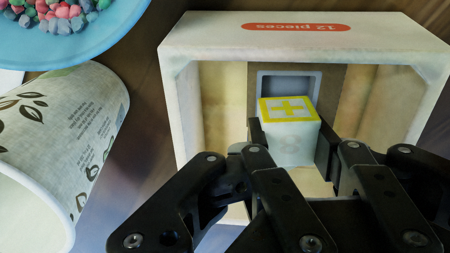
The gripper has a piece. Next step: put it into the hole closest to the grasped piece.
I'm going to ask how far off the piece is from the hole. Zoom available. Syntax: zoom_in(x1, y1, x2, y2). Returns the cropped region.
zoom_in(210, 60, 330, 180)
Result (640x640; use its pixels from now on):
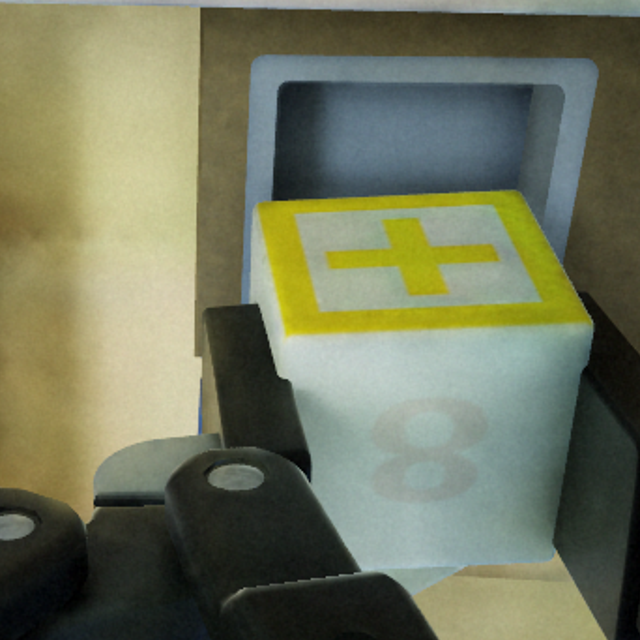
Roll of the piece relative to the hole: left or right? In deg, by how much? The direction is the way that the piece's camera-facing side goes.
1° left
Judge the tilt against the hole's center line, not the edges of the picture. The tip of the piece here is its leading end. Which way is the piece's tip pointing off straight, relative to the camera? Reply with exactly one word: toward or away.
away
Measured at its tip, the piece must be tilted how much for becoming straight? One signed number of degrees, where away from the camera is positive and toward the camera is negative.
-2°
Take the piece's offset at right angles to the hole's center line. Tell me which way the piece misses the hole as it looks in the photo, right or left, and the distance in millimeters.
Left, 4 millimeters
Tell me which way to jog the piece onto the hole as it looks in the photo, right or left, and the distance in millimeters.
Right, 4 millimeters
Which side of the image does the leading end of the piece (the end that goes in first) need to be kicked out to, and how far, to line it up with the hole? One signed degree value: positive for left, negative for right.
-7°
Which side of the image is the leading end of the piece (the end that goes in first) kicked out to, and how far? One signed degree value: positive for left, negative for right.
7°
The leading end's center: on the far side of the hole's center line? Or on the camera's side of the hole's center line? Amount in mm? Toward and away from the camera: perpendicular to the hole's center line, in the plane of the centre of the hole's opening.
10 mm to the far side
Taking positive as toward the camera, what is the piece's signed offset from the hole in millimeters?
-10 mm
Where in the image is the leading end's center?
[377, 308]
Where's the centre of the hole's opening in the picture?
[407, 205]
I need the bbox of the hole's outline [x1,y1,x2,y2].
[265, 78, 567, 322]
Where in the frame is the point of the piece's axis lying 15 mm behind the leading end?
[401, 381]
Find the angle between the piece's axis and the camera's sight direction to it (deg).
33
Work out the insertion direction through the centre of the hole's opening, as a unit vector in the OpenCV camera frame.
[0.10, -0.60, 0.80]
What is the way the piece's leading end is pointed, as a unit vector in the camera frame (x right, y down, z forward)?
[-0.01, -0.54, 0.84]
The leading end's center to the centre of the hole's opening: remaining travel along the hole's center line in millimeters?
5 mm
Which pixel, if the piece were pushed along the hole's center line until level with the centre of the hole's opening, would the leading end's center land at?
[375, 282]
